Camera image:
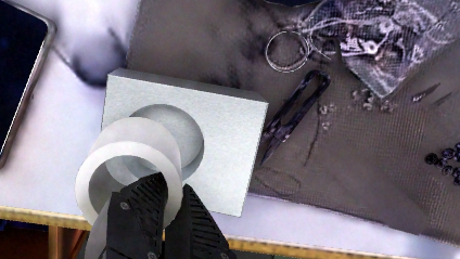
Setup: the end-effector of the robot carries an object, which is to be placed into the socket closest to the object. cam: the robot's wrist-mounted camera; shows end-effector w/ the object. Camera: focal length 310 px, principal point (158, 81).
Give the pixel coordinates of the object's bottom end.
(136, 158)
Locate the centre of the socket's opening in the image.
(160, 145)
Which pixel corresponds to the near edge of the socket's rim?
(173, 106)
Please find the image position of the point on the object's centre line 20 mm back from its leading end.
(133, 171)
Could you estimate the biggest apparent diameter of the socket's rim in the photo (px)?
87
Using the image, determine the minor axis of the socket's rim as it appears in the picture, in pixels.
81
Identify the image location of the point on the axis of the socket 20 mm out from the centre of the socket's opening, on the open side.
(158, 156)
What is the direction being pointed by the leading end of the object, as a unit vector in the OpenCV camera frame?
[0.04, -0.20, 0.98]
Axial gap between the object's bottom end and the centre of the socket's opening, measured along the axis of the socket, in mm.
19.2 mm
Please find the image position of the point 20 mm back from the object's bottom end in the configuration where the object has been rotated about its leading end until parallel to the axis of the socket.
(131, 171)
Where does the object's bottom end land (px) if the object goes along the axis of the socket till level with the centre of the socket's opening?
(140, 148)
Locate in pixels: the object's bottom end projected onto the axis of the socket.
(158, 155)
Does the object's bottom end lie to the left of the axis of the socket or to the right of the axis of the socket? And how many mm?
14.6 mm left
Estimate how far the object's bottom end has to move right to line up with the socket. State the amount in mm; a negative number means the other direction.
14.6
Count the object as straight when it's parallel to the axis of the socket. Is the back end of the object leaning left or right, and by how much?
Right, 4°
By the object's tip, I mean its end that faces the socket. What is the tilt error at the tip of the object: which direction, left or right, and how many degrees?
Left, 4°
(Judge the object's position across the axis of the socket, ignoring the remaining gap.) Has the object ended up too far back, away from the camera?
Yes
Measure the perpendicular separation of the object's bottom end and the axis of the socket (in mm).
16.4
